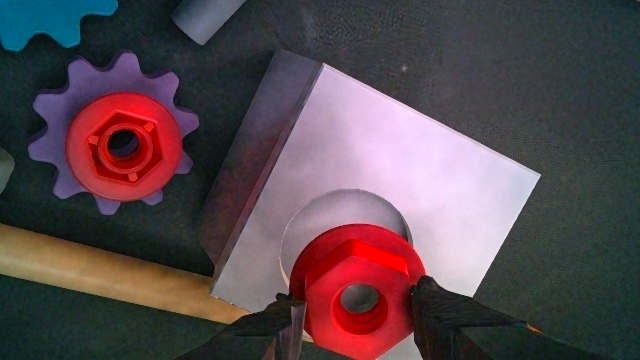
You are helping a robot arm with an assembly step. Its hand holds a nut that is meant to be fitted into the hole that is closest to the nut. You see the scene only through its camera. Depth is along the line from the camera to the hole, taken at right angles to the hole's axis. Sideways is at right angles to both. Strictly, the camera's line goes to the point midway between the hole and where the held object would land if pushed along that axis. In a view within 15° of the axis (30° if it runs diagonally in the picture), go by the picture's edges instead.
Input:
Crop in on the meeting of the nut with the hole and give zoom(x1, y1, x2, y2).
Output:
zoom(170, 60, 470, 360)
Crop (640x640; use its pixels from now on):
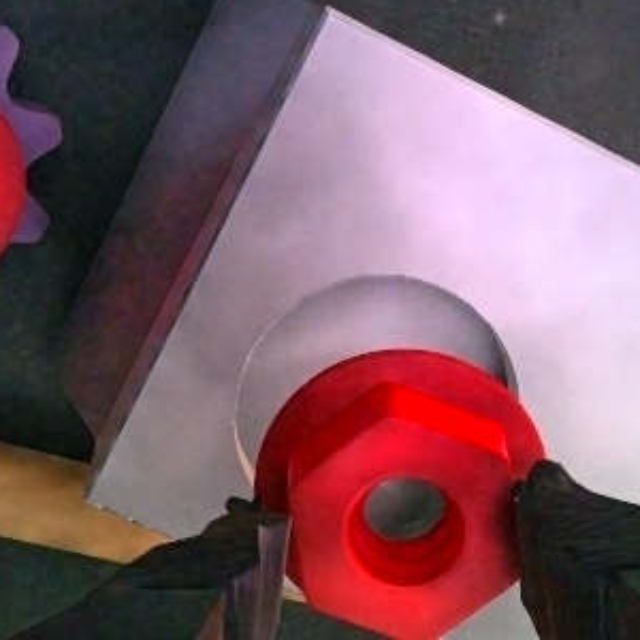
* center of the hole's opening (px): (377, 415)
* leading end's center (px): (401, 487)
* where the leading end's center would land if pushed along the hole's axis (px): (375, 418)
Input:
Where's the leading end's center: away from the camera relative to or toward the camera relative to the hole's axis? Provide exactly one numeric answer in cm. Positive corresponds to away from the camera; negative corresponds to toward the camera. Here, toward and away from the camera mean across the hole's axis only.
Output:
+0.03
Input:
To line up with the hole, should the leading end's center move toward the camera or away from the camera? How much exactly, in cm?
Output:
0.03 cm toward
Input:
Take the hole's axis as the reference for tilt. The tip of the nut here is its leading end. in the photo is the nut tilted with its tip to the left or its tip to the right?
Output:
right
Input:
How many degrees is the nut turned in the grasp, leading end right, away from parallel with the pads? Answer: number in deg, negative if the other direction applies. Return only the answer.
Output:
0
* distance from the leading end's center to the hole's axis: 0.06 cm
